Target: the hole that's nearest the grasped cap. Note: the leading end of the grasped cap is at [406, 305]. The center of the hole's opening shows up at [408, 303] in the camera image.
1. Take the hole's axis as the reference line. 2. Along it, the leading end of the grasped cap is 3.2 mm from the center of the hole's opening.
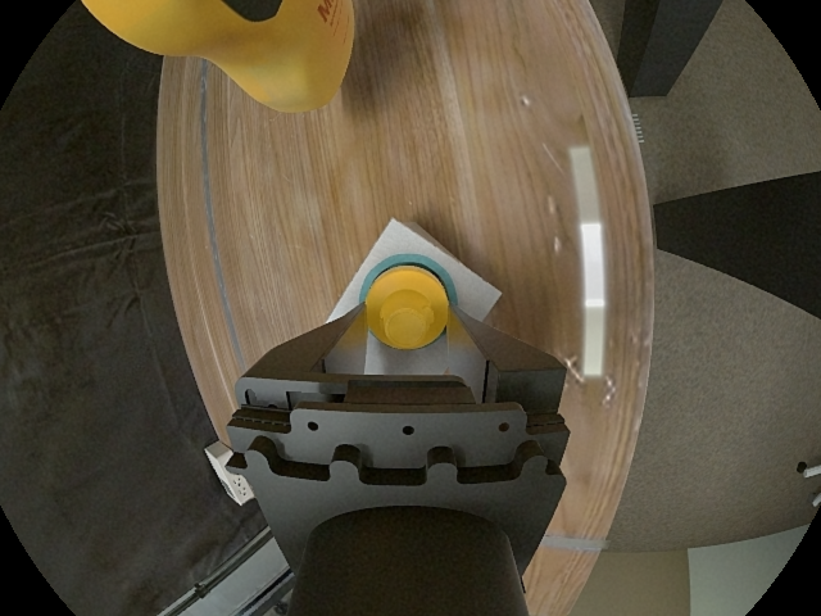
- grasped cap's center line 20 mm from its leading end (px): [406, 319]
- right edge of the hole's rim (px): [449, 302]
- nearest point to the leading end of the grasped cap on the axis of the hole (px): [408, 304]
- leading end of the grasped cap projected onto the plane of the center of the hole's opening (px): [406, 303]
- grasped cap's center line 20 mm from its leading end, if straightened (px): [407, 313]
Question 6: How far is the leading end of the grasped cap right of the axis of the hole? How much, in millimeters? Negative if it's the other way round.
-1
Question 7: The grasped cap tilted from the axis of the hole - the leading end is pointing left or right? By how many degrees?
1 degree right
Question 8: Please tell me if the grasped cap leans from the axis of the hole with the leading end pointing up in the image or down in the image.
up
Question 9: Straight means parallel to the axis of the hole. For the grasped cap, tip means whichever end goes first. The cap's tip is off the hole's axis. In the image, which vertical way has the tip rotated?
Up
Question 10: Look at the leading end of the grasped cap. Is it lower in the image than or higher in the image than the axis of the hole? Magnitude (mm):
0 mm
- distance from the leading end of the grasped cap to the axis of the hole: 1 mm
